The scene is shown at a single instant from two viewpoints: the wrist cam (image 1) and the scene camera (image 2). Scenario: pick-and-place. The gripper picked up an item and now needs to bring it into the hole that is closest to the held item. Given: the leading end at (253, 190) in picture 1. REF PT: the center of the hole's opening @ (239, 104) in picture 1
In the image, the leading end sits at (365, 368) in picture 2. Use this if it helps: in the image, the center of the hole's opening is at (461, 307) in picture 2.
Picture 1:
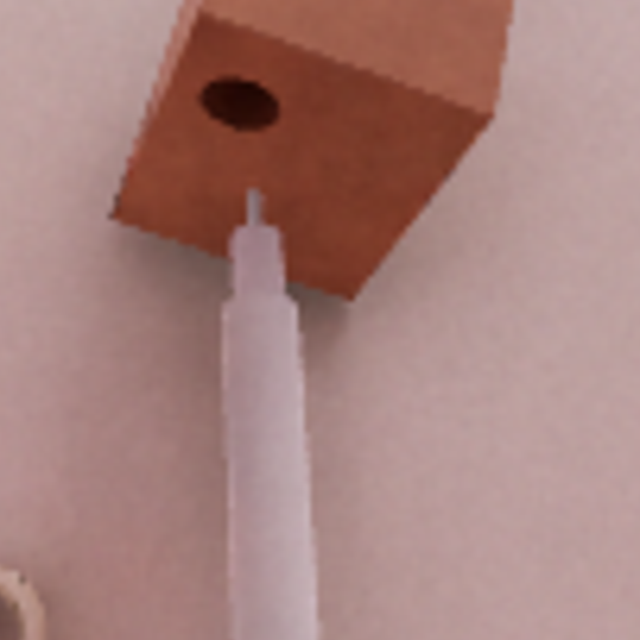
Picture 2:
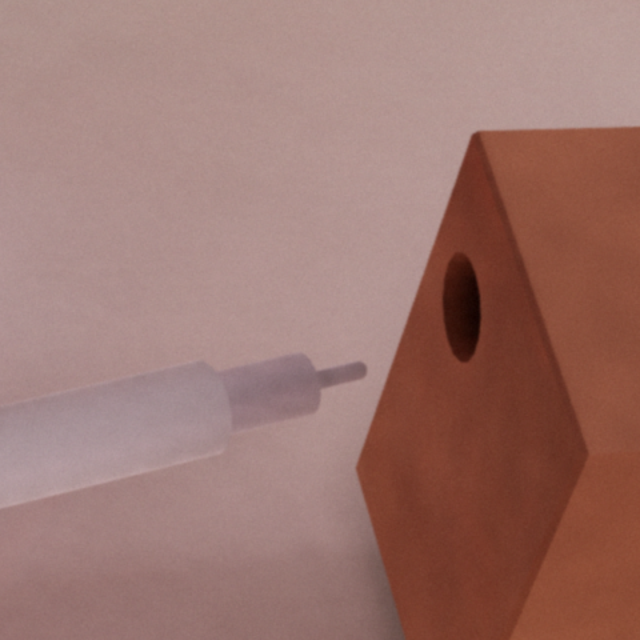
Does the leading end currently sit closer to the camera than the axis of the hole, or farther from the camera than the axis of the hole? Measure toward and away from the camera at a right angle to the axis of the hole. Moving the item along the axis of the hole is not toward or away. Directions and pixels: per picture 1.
Farther
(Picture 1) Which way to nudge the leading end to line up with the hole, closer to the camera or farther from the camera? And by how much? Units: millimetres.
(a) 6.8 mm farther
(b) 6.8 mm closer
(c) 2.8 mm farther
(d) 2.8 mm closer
d
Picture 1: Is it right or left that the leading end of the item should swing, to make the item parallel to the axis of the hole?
Right
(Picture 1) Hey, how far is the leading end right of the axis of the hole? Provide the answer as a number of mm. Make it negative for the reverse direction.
4.2
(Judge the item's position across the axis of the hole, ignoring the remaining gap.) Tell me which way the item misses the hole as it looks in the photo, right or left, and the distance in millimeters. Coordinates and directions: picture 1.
Right, 4.2 millimeters
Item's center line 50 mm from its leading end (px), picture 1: (274, 615)
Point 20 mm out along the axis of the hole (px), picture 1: (199, 243)
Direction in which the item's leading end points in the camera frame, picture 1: [-0.05, -0.83, 0.55]
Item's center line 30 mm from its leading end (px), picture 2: (57, 443)
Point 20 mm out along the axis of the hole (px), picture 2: (243, 317)
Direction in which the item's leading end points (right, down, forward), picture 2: [0.82, -0.21, 0.54]
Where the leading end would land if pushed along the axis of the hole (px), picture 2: (468, 363)
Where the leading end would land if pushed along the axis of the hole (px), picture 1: (270, 127)
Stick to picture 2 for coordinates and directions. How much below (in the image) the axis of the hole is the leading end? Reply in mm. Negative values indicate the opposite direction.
4.9
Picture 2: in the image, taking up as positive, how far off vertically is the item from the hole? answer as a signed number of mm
-4.9 mm
